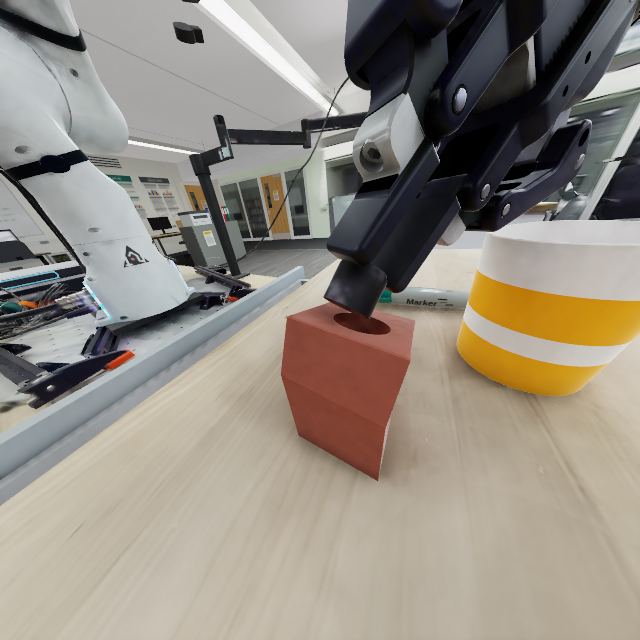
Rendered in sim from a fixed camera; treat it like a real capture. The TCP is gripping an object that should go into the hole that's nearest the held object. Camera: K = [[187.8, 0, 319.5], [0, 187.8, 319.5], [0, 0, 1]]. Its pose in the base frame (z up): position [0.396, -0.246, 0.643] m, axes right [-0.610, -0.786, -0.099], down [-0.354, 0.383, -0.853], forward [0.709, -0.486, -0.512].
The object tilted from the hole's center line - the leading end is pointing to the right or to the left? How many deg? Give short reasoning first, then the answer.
Leading end at (345, 308)
10 mm back along its center line: (357, 285)
If it were straight, that would be at (351, 283)
The difference has a component of 6.0 px to the right
At about 2.61 px/mm, that's 6.0 / 2.61 = 2.3 mm
Its tail end leans asin(2.3 / 10) = 13° that way, so its leading end points to the left
So: 13° left
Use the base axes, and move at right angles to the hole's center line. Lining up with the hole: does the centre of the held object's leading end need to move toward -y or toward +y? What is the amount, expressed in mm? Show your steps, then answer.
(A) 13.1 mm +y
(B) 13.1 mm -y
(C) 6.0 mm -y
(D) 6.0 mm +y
Move to the right ≈ 7.4 mm, along [-0.78, -0.59, -0.20]
Move further from the camera ≈ 2.2 mm, along [0.62, -0.74, -0.25]
y: 7.4 × -0.59 + 2.2 × -0.74 = -6.0 mm
So: C
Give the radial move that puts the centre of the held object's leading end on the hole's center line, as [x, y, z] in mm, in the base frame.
[-4.4, -6.0, -2.0]
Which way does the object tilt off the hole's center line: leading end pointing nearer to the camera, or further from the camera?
nearer
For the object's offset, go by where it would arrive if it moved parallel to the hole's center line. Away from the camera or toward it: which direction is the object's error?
Toward the camera.
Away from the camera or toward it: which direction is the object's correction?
Away from the camera.
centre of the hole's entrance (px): (361, 322)
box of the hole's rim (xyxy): [333, 312, 390, 334]
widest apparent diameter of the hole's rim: 59 px
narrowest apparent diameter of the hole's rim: 18 px
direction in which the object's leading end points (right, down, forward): [-0.44, 0.90, 0.04]
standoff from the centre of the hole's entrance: 5.0 mm
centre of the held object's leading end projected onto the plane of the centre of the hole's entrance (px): (343, 319)
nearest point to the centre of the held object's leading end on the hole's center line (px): (364, 310)
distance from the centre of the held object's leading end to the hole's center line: 7.7 mm
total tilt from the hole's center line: 23°
